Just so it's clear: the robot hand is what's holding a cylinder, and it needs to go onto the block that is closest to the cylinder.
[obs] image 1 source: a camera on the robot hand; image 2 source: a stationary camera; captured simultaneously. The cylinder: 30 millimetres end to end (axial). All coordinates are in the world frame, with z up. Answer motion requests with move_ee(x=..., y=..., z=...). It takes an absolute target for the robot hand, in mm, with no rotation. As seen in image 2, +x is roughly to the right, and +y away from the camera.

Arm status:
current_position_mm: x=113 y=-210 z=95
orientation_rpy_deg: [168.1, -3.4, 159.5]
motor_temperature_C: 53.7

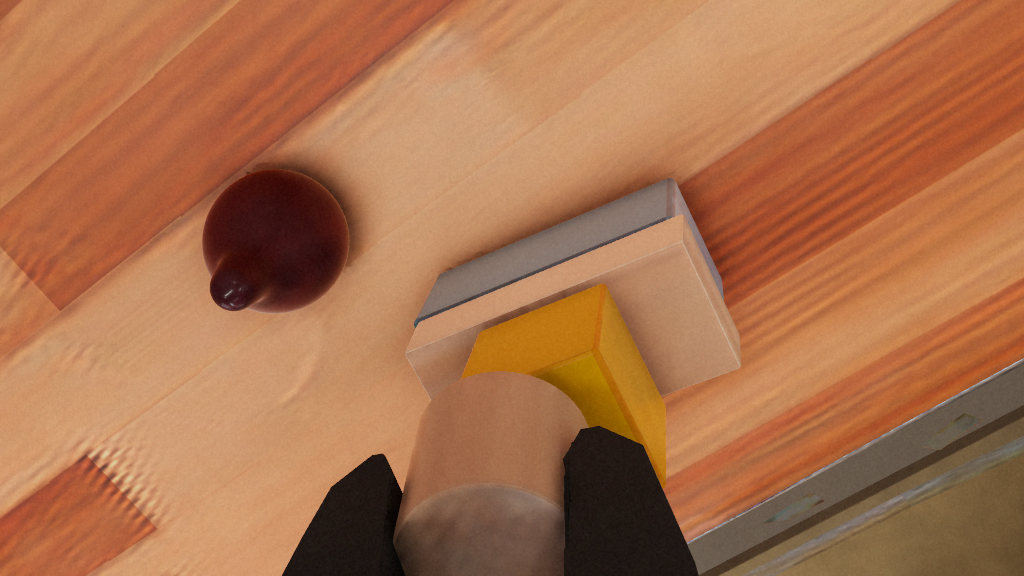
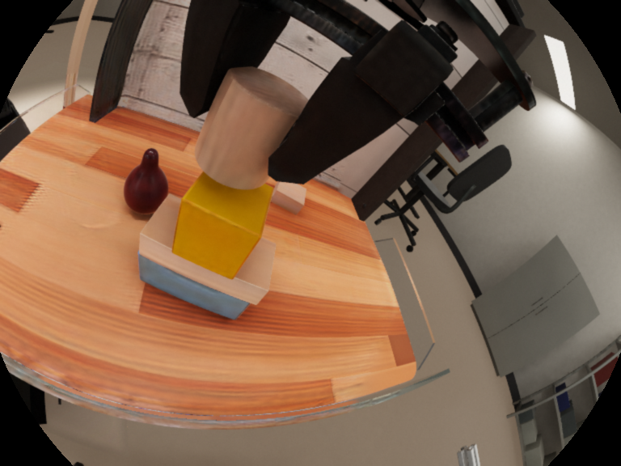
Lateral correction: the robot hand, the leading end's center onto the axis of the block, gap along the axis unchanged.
move_ee(x=118, y=-218, z=95)
